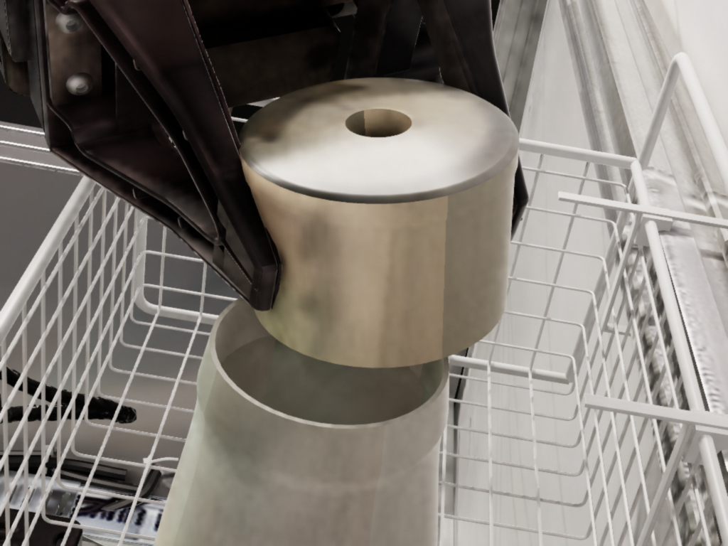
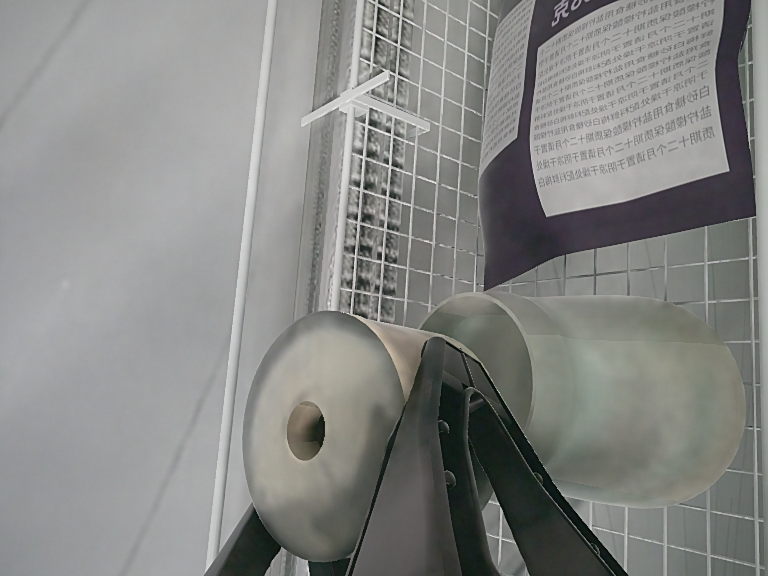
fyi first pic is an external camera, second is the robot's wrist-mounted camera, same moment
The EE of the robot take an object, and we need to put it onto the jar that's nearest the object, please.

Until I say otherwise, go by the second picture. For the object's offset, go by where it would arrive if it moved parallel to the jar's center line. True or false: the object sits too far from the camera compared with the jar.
True
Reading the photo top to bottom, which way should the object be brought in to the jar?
Toward the top
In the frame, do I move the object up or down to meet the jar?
up
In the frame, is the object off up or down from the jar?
down
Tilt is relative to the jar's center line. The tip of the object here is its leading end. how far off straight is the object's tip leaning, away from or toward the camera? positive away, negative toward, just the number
+10°
